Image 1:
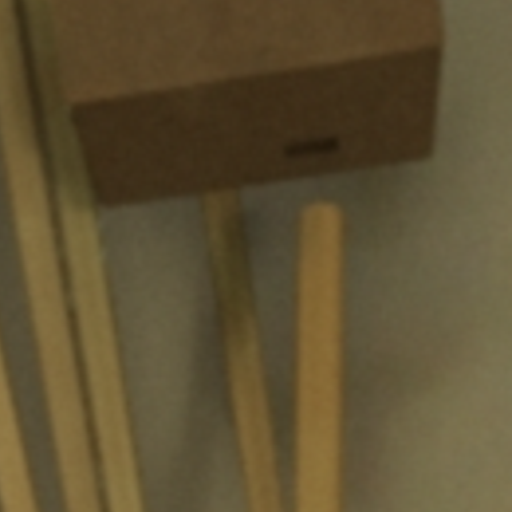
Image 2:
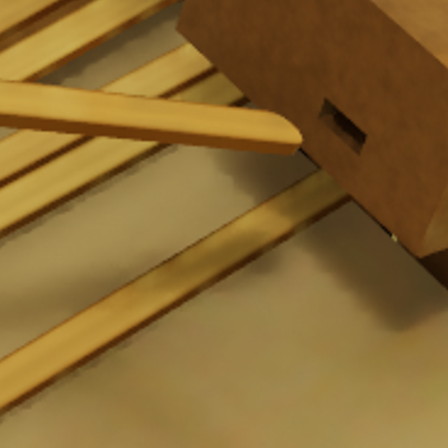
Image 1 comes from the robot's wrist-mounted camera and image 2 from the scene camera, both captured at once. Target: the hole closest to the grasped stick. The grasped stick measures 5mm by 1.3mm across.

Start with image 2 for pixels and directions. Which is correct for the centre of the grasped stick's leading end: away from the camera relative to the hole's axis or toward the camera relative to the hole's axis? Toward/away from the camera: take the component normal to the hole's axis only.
toward
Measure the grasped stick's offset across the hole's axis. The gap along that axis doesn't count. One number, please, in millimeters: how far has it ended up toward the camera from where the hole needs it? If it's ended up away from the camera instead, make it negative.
+1 mm
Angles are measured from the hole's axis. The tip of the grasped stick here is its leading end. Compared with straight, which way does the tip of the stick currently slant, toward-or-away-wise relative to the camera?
Away from the camera
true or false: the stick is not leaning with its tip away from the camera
false
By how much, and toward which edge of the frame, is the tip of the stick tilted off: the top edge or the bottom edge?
15° toward the bottom edge
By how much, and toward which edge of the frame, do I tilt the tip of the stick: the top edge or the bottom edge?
15° toward the top edge
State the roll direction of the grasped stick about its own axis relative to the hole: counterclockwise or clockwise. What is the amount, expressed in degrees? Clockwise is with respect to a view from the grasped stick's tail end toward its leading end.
clockwise, 2 degrees
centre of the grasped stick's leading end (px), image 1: (321, 208)
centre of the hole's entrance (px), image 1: (312, 147)
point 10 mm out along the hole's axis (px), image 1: (323, 240)
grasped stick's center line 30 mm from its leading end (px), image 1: (318, 452)
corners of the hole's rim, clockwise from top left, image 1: (283, 144), (340, 136), (340, 150), (284, 158)
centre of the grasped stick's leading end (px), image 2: (293, 134)
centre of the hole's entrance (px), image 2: (342, 126)
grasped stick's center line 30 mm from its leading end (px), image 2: (45, 107)
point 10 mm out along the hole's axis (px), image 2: (266, 148)
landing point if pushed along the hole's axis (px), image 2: (346, 118)
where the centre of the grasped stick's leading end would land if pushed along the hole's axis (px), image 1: (313, 141)
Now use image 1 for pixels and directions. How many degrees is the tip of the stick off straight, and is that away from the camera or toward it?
16°, away from the camera
